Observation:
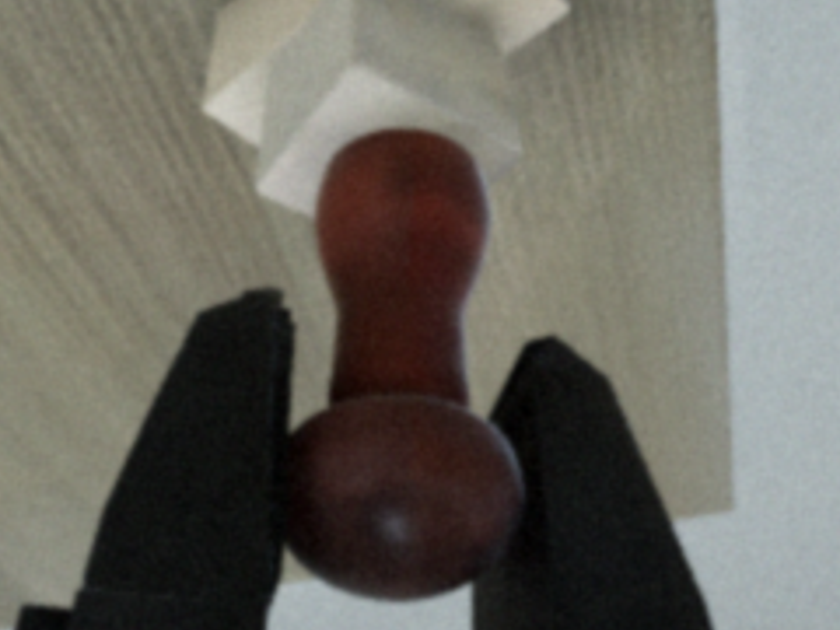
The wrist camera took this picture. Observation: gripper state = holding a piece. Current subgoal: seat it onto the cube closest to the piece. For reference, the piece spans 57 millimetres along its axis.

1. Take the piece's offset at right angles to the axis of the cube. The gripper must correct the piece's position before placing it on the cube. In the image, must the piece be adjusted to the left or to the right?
To the left
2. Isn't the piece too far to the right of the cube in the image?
Yes
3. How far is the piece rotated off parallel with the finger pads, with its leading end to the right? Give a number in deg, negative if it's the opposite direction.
+2
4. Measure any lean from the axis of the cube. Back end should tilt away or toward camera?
toward
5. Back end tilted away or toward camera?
away
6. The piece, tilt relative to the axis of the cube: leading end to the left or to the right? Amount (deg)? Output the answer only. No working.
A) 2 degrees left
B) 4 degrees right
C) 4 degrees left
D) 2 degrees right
B
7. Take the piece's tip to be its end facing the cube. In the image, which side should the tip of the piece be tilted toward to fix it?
Left
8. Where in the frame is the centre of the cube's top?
(387, 174)
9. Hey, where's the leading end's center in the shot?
(403, 184)
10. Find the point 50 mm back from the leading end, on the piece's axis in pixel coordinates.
(396, 519)
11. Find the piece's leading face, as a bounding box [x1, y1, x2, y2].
[321, 125, 485, 237]
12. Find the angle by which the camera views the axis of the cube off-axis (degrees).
44 degrees
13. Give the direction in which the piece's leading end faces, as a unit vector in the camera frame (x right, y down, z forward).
[0.01, -0.68, 0.74]
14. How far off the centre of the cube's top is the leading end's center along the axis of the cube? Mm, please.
2.3 mm
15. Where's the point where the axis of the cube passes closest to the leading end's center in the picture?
(387, 185)
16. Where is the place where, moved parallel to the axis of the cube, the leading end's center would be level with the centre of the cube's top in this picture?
(403, 173)
